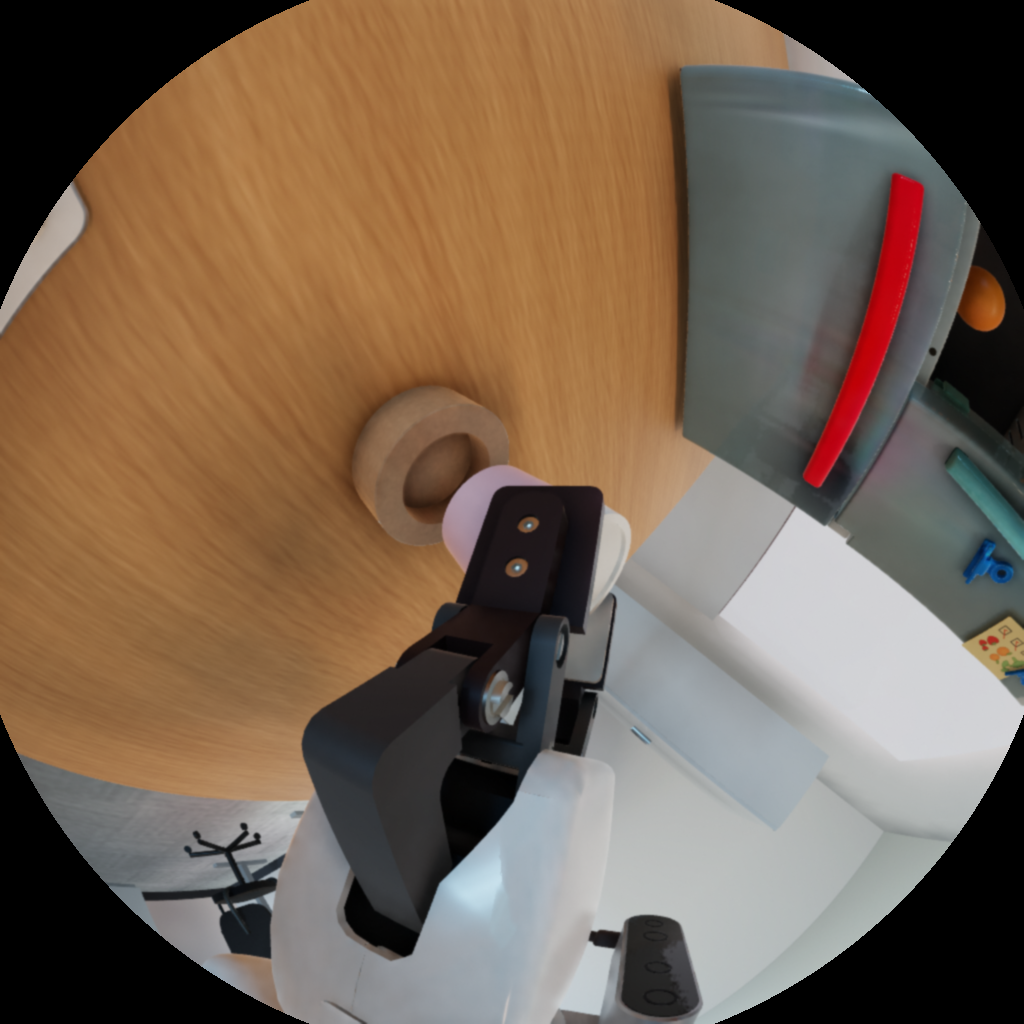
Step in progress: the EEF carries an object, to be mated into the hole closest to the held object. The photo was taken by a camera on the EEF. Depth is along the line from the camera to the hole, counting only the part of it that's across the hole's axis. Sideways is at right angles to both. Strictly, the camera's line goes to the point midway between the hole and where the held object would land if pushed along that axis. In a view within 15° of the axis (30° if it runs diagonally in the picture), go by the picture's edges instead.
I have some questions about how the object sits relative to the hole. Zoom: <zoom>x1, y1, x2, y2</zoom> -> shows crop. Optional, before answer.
<zoom>370, 380, 570, 580</zoom>
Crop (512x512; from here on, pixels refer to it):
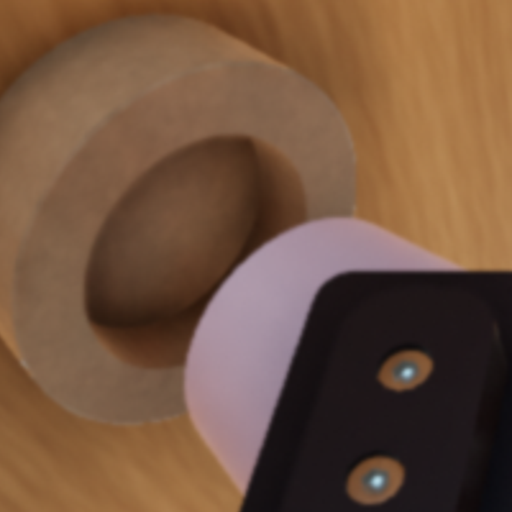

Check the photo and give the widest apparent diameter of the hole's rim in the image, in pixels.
265 px

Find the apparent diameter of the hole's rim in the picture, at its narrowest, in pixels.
184 px

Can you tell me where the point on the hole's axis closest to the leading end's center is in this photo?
(311, 352)

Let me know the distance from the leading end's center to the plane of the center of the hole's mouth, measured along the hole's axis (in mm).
32.4 mm

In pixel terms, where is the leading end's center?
(305, 344)

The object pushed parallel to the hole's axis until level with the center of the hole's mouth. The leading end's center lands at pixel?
(195, 250)

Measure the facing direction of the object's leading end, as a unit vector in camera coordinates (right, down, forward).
[-0.61, -0.48, 0.63]

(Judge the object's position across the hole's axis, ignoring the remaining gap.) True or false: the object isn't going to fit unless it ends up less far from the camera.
False

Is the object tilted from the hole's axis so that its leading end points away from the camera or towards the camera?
Away

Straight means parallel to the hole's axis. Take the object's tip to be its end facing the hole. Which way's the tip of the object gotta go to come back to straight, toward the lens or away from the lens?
Toward
